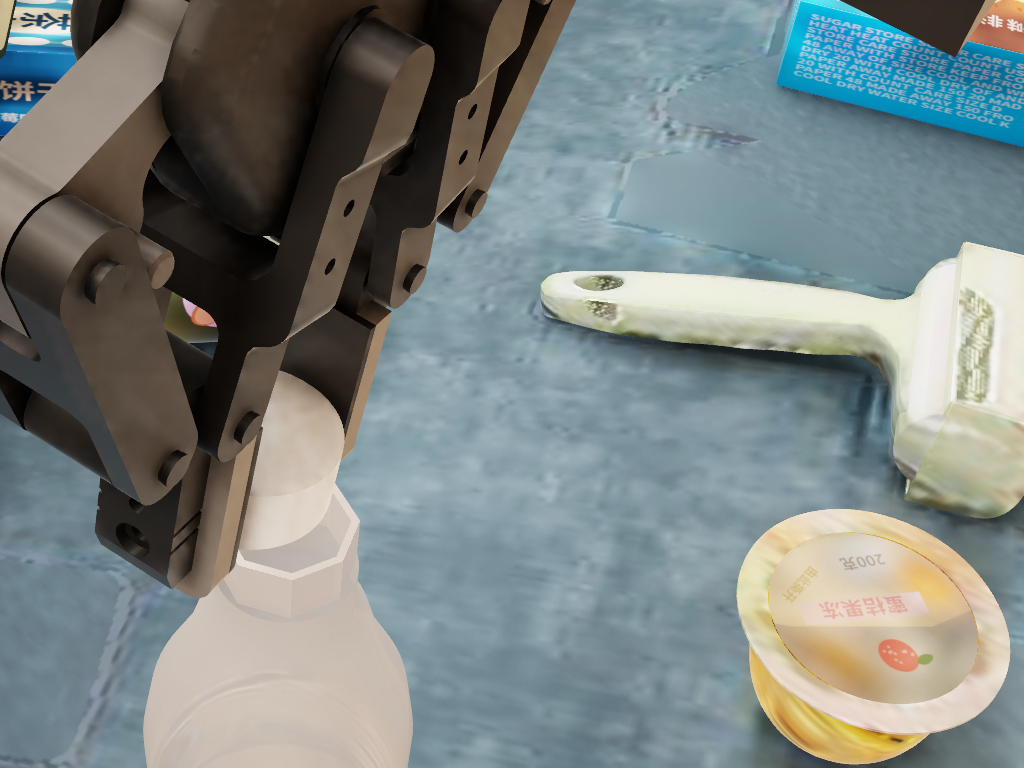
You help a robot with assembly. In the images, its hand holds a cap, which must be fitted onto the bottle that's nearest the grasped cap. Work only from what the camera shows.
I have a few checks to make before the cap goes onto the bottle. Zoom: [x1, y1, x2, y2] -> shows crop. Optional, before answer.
[80, 260, 470, 650]
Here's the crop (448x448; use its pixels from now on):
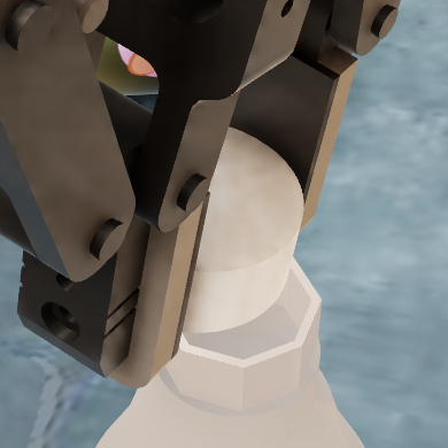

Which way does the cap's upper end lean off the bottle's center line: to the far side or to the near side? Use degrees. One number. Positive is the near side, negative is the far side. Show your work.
If it were straight, the cap would be seen about 41° from end-on
It's seen about 43° from end-on
Its upper end leans 43 - 41 = 2° to the far side, so its lower end points to the near side
Answer: -2

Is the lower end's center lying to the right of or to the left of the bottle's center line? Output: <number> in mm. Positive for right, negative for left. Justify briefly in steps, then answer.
Lower end at (187,253), bottle at (239,302)
Gap along the axis ≈ 10.4 mm
Pushed straight on, it lands at (186,299)
Its miss has a component of 52.8 px left
Scale that way ≈ 6.63 px/mm
Offset = 52.8 / 6.63 = 8.0 mm
Answer: -8.0

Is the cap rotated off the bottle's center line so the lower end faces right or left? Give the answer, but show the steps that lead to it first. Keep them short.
Lower end at (187,253)
10 mm back along its center line: (196,207)
If it were straight, that would be at (187,207)
The difference has a component of 8.4 px right
At about 7.02 px/mm, that's 8.4 / 7.02 = 1.2 mm
Its upper end leans asin(1.2 / 10) = 7° that way, so its lower end points left
Answer: Left
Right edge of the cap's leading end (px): (288,264)
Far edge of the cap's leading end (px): (190,181)
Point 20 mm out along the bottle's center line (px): (243,213)
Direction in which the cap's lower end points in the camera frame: [-0.25, 0.72, 0.65]
